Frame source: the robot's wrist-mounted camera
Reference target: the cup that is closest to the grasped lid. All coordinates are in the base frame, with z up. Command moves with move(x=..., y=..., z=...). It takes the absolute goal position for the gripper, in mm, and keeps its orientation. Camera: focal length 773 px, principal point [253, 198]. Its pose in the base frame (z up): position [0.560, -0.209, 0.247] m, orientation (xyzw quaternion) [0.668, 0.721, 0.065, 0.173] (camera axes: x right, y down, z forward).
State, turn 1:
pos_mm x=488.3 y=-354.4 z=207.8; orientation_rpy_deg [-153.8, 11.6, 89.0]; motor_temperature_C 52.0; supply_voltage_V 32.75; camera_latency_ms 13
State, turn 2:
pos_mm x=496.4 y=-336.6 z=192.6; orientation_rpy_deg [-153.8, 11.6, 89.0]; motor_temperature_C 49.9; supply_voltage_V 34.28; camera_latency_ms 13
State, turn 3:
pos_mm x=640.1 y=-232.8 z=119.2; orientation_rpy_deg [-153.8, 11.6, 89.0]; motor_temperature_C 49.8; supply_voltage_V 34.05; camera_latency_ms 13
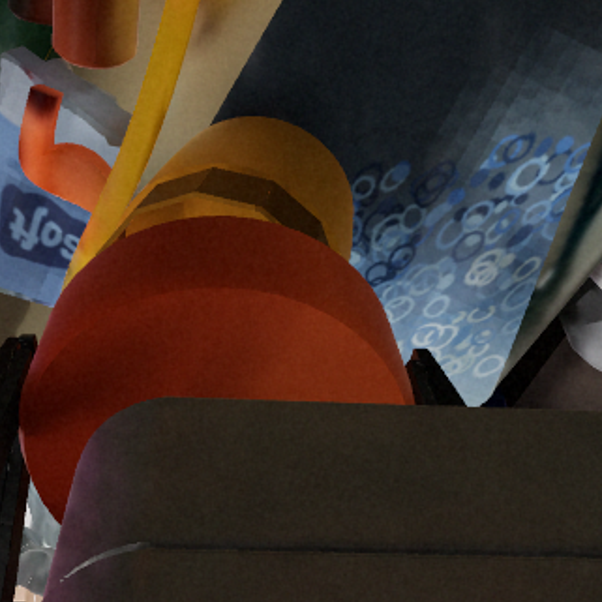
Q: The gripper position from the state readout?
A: x=640.1 y=-232.8 z=119.2

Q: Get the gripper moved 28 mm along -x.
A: move(x=612.1, y=-232.8, z=119.2)

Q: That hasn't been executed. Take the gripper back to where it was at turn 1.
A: move(x=488.3, y=-354.4, z=207.8)

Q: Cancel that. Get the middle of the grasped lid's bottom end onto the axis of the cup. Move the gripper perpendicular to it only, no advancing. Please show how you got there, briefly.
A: Now at x=640.1 y=-232.8 z=119.2
Move by x=7.9 y=-10.6 z=0.0
x: 640.1 + 7.9 = 648.0
y: -232.8 - 10.6 = -243.4
z: 119.2 + 0.0 = 119.2
Final answer: move(x=648.0, y=-243.4, z=119.2)
